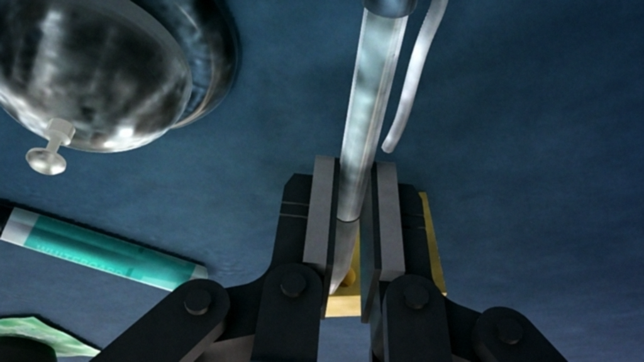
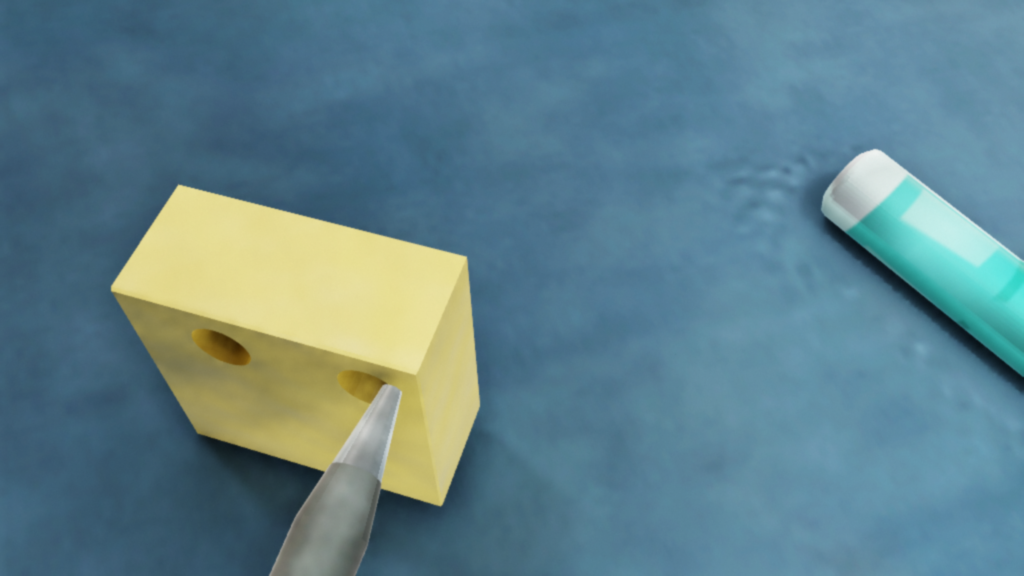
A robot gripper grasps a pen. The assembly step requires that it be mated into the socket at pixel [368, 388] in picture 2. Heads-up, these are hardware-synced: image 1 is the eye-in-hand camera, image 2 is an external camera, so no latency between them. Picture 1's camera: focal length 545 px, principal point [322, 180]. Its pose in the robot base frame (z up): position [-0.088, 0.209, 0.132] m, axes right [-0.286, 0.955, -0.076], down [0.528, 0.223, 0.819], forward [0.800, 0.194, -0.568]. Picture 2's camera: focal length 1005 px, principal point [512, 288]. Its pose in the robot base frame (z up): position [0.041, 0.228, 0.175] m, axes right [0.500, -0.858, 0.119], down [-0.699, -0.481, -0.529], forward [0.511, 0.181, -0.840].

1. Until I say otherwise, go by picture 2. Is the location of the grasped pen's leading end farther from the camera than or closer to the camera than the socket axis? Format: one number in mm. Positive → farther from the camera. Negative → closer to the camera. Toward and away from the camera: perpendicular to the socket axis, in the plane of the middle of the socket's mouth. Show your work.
Picture 2: leading end at [392, 389], socket at [368, 388]
Picture 1: leading end at [330, 290], socket at [343, 275]
Let g be the gap along the axis, d the offset away from picture 2's camera, and s the offset to the right in picture 2
s ≈ 3.1 mm
In picture 2 it looks -1.2 mm out along the axis: 0.91 g + 0.41 d = -1.2
In picture 1 it looks -6.5 mm out along the axis: 0.43 g + 0.9 d = -6.5
Solving: g = 2.5 mm, d = -8.4 mm
Answer: -8.4
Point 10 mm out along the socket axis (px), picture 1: [346, 264]
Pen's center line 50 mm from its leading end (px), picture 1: [344, 218]
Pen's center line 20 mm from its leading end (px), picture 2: [334, 525]
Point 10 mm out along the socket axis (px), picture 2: [340, 449]
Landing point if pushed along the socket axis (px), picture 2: [398, 374]
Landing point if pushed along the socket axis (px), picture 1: [329, 293]
